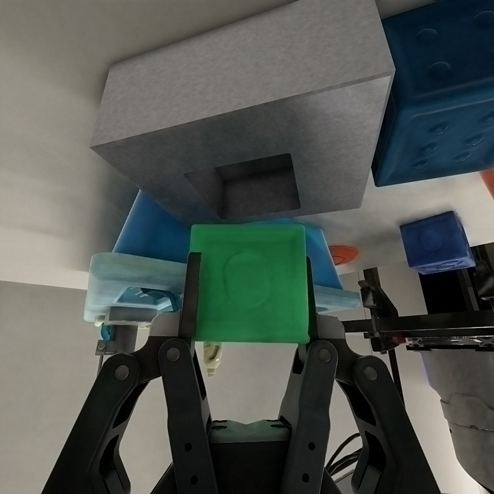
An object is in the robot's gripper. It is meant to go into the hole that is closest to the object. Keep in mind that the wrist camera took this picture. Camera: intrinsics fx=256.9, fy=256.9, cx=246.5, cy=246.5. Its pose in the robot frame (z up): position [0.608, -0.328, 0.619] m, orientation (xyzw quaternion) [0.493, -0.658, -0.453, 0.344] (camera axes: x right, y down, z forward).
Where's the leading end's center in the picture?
[249, 240]
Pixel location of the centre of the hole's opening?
[248, 193]
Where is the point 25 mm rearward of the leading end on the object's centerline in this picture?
[248, 283]
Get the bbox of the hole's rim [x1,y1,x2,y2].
[182, 152, 301, 219]
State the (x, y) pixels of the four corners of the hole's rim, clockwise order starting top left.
[182, 173], [290, 152], [301, 208], [221, 219]
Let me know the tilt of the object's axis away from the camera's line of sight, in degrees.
72
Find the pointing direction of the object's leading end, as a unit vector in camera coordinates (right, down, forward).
[0.02, -0.96, 0.28]
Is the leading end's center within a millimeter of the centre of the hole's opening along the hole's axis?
No
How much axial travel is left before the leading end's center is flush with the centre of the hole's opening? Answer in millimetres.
26.0 mm
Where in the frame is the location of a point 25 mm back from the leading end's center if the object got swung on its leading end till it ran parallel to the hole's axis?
[249, 283]
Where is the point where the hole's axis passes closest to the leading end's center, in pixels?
[249, 234]
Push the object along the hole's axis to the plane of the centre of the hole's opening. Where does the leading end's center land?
[249, 201]
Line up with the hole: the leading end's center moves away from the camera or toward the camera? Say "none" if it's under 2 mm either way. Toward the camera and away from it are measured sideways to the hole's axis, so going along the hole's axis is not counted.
Toward
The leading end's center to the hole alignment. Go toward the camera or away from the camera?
Toward
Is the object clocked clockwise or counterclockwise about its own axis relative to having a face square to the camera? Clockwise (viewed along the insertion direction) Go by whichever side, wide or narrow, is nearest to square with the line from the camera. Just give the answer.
Counterclockwise
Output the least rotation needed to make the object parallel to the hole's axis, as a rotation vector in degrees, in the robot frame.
[2, 4, 0]
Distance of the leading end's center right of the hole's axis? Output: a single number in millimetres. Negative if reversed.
0.2
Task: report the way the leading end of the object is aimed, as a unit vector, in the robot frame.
[0.06, -0.04, -1.00]
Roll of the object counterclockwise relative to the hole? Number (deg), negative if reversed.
-14
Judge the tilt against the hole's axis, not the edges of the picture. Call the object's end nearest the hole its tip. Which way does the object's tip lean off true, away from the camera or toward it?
Toward
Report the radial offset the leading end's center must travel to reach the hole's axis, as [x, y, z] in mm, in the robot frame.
[8.6, -2.2, 0.0]
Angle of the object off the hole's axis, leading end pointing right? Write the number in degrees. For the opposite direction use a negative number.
1
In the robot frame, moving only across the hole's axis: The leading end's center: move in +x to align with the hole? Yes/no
Yes
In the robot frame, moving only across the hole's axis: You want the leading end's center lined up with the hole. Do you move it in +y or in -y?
-y
